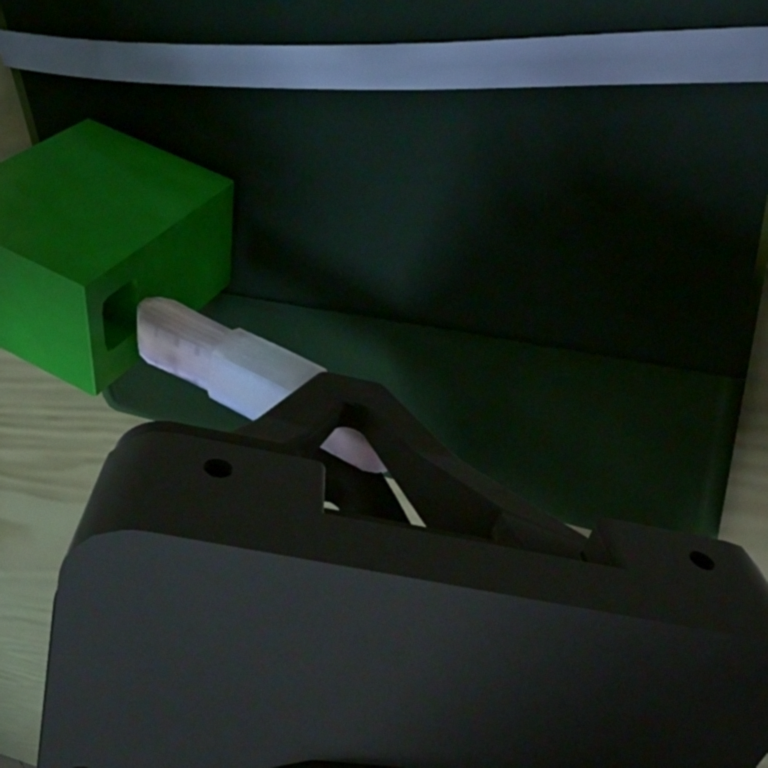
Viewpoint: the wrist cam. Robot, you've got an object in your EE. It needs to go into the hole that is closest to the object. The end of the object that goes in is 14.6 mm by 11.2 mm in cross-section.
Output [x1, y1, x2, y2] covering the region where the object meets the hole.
[80, 180, 390, 490]
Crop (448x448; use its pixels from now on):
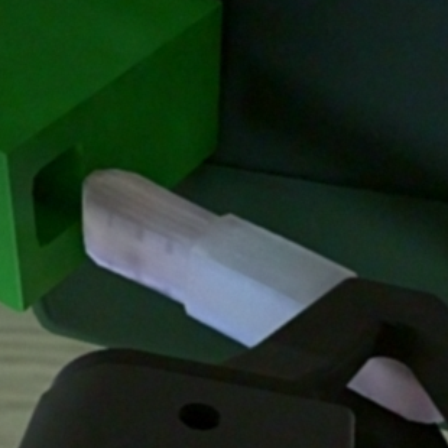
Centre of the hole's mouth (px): (60, 195)
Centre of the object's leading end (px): (90, 206)
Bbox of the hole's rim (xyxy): [30, 137, 87, 252]
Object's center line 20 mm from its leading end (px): (201, 260)
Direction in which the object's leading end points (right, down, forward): [-0.89, -0.42, 0.19]
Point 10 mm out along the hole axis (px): (113, 221)
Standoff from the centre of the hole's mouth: 5.4 mm
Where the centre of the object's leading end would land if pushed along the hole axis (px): (62, 192)
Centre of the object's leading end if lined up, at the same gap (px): (89, 209)

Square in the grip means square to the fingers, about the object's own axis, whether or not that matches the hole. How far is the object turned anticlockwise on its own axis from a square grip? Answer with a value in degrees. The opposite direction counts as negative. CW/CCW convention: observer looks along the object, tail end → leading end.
14

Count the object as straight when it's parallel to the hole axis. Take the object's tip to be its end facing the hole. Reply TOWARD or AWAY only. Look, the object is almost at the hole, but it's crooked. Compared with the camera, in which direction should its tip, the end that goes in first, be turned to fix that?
AWAY

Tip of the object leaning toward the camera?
Yes

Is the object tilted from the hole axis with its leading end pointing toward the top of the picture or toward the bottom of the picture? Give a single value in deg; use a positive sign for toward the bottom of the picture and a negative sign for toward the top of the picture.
0

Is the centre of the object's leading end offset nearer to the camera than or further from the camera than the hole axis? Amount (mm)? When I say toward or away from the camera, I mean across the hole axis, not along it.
0.0 mm

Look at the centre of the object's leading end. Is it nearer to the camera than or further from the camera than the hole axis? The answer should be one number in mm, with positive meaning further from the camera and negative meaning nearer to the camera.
0.0

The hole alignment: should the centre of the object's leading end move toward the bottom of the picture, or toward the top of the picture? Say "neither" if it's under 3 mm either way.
neither

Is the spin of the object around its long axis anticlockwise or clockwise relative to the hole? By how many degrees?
1° clockwise
